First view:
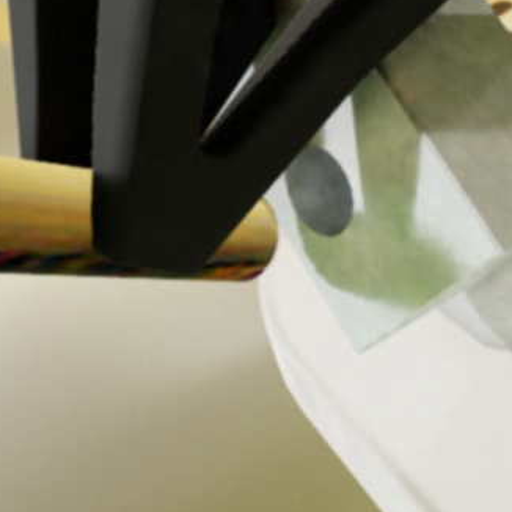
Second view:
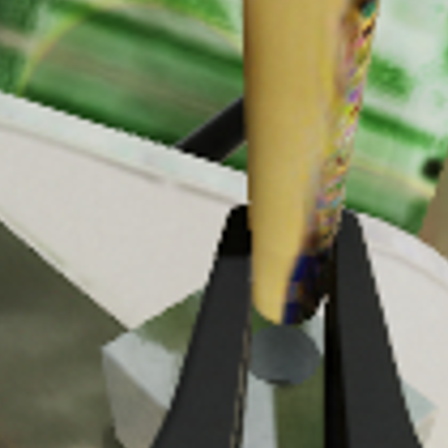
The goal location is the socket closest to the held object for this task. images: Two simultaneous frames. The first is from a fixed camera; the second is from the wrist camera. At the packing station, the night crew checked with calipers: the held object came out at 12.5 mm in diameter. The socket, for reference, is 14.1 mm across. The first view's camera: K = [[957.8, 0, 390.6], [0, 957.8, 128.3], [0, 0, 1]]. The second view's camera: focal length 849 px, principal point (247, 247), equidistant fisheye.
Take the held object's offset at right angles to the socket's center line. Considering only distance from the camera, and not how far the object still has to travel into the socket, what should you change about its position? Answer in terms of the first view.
Move it closer to the camera

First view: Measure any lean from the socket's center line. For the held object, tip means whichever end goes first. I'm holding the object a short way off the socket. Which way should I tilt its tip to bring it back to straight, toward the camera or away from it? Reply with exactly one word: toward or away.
toward

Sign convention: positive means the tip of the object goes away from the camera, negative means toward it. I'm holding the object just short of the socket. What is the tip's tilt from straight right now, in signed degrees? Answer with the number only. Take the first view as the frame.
13

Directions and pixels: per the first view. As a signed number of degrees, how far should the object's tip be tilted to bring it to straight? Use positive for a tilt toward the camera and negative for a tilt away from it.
+13°

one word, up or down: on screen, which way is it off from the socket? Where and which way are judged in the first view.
down

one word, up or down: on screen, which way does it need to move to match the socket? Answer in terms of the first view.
up

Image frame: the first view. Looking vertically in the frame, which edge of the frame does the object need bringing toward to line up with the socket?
The top edge

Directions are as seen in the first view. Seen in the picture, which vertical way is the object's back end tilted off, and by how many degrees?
Up, 20°

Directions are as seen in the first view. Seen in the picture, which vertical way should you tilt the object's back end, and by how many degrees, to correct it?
Down, 20°

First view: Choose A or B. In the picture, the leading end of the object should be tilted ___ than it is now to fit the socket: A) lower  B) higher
B
